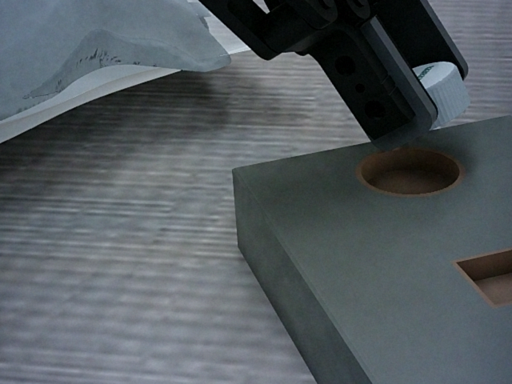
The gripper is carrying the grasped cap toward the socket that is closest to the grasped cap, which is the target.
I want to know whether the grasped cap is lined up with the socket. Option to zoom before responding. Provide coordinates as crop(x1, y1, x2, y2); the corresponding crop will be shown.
crop(322, 60, 512, 250)
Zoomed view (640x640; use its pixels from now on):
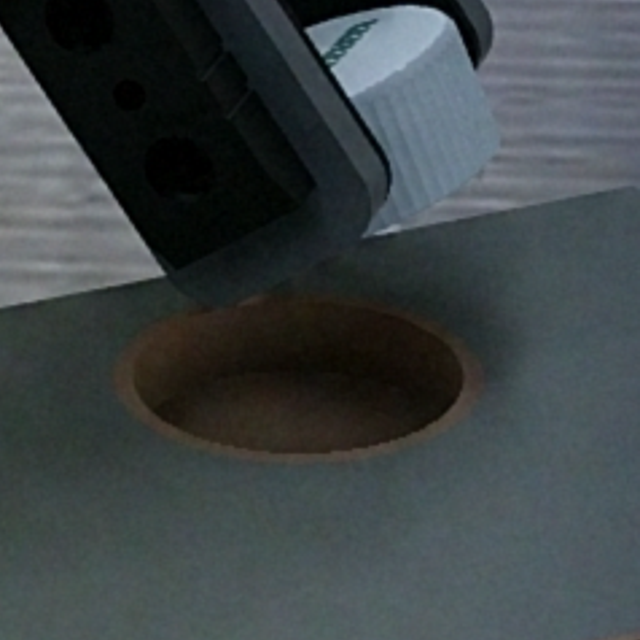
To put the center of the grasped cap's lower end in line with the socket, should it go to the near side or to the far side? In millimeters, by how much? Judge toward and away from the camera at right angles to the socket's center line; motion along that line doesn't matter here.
near side, 5.7 mm
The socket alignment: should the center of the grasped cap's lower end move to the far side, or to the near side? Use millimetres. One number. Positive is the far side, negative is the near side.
-5.7
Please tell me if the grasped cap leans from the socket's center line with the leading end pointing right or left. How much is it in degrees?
right, 21 deg
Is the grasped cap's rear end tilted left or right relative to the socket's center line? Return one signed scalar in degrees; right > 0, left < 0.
-21
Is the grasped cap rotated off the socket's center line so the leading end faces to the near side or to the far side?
near side
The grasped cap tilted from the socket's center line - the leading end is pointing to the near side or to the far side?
near side
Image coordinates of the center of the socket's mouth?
[297, 374]
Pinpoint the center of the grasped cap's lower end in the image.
[345, 193]
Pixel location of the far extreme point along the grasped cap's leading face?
[351, 143]
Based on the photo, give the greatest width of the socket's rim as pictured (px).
330 px
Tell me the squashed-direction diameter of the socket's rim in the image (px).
151 px
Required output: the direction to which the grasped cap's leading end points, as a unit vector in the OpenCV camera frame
[0.39, 0.87, 0.30]
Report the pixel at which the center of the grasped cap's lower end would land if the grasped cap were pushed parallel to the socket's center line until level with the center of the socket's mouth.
[342, 347]
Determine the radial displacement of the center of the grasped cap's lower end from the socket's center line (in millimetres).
7.2 mm
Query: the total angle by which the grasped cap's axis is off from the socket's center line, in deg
22 deg
